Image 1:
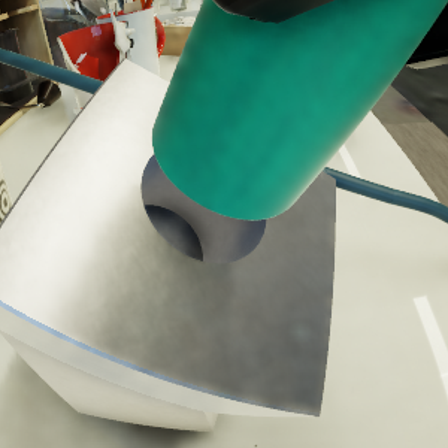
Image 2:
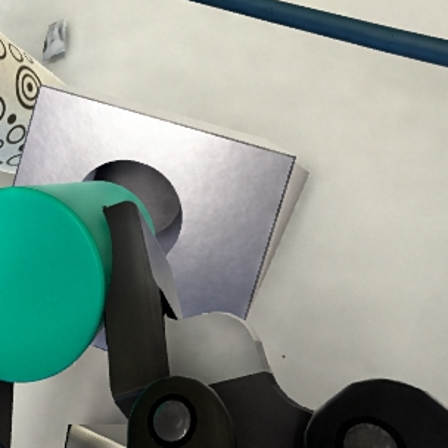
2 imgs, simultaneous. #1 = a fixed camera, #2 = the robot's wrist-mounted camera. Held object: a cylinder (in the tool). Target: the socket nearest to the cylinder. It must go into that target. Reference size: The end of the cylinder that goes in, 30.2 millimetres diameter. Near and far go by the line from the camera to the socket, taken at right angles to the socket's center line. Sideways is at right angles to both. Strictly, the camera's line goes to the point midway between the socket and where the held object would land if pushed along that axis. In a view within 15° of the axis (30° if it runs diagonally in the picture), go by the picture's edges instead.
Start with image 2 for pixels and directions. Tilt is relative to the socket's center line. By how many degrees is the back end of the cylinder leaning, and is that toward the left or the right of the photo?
5°, toward the left.
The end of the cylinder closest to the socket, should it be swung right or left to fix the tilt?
It should be swung left.
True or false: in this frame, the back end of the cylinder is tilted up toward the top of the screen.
True
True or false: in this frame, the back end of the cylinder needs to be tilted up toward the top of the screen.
False
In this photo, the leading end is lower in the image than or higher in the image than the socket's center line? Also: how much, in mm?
2.5 mm lower
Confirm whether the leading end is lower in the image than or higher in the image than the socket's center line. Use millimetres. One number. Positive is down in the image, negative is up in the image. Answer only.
+2.5
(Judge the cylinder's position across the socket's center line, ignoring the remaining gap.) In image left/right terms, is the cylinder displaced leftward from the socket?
Yes
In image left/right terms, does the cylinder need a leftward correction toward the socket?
No
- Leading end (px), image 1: (229,154)
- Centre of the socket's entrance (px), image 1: (208,197)
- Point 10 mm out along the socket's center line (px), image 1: (229,175)
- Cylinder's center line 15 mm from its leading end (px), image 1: (265,90)
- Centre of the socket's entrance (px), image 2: (125,214)
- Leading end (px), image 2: (99,238)
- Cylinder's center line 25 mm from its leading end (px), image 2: (72,250)
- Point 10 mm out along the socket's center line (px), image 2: (122,222)
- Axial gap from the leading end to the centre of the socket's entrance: 18.9 mm
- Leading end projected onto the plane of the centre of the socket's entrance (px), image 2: (108,221)
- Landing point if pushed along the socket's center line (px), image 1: (187,201)
